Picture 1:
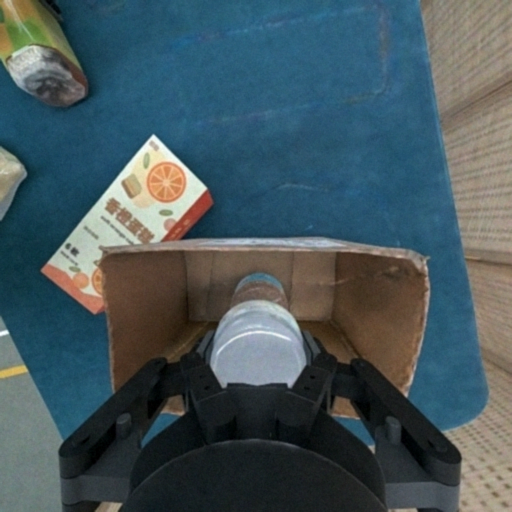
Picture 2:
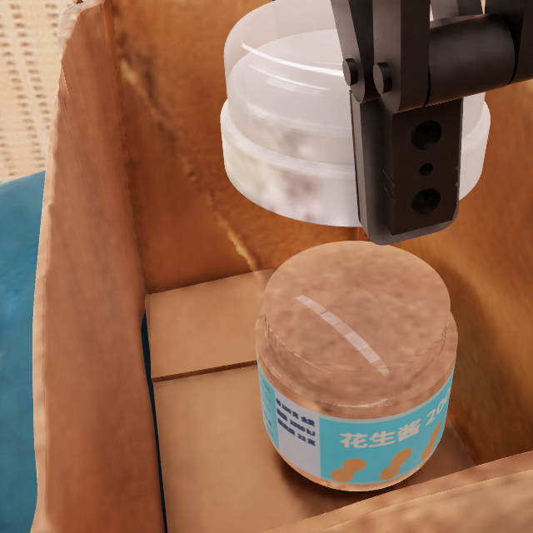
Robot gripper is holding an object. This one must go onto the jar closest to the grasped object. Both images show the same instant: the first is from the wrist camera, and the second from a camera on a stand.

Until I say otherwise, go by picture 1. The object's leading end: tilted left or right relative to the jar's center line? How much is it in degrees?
0°

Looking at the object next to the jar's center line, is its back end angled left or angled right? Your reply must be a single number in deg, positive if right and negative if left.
0

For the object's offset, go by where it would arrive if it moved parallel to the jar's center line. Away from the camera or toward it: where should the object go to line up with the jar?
Away from it

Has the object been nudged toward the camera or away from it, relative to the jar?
Toward it
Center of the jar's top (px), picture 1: (259, 315)
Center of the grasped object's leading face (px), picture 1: (258, 339)
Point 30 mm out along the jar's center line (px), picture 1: (259, 328)
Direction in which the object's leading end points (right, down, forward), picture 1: [0.01, -0.16, 0.99]
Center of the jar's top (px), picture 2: (355, 296)
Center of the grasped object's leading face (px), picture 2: (350, 154)
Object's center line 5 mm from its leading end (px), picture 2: (351, 138)
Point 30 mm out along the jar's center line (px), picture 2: (357, 222)
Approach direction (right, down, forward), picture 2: [0.06, 0.78, 0.63]
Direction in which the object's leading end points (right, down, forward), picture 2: [0.04, 0.78, 0.62]
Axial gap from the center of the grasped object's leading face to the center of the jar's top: 54 mm
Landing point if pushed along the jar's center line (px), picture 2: (348, 298)
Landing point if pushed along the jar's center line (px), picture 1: (258, 312)
